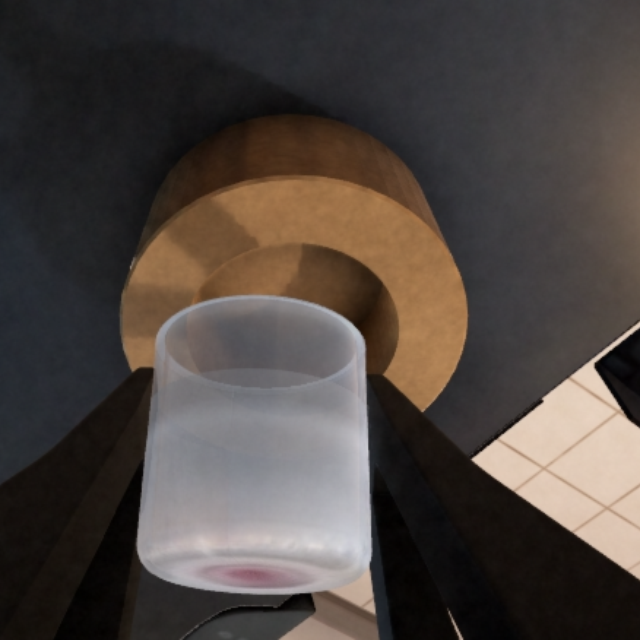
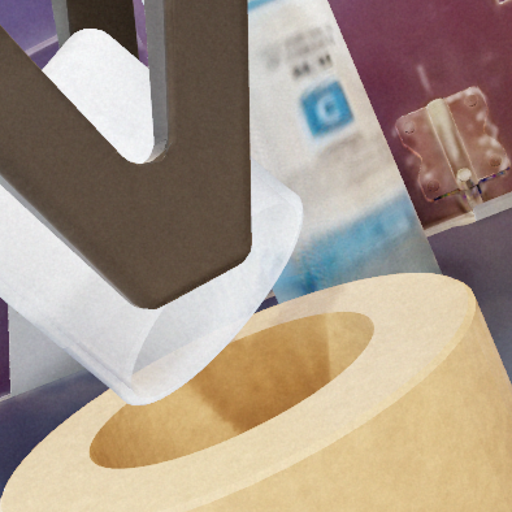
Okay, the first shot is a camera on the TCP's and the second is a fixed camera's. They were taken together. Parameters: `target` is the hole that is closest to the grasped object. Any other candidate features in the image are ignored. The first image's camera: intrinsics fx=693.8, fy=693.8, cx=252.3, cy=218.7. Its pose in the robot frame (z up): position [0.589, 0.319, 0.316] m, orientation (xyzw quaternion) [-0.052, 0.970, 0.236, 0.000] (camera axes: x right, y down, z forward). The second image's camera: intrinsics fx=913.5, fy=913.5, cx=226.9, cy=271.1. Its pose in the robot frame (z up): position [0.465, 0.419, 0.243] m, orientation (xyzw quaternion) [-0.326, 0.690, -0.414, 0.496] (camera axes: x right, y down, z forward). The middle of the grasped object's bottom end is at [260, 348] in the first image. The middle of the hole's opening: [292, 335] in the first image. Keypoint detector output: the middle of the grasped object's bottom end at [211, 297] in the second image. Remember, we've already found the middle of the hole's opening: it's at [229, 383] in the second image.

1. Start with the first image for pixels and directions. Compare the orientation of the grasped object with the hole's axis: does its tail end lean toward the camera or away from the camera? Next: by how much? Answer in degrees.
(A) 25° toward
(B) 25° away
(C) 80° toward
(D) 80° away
B
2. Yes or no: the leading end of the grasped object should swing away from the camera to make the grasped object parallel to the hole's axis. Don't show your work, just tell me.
yes
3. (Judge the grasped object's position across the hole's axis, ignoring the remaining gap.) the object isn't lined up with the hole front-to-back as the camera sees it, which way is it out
forward, toward the camera
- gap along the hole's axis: 9.8 mm
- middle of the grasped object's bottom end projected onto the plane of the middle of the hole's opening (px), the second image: [241, 362]
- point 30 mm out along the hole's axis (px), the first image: [297, 458]
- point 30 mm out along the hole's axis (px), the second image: [128, 168]
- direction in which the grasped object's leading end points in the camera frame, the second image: [0.73, 0.62, 0.28]
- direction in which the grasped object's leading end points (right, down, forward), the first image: [0.03, -0.79, 0.61]
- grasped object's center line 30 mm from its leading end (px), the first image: [254, 536]
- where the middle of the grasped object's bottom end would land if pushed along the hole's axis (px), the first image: [261, 314]
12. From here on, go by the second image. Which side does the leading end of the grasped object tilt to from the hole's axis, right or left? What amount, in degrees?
right, 24°
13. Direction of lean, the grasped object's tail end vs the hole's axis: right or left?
left
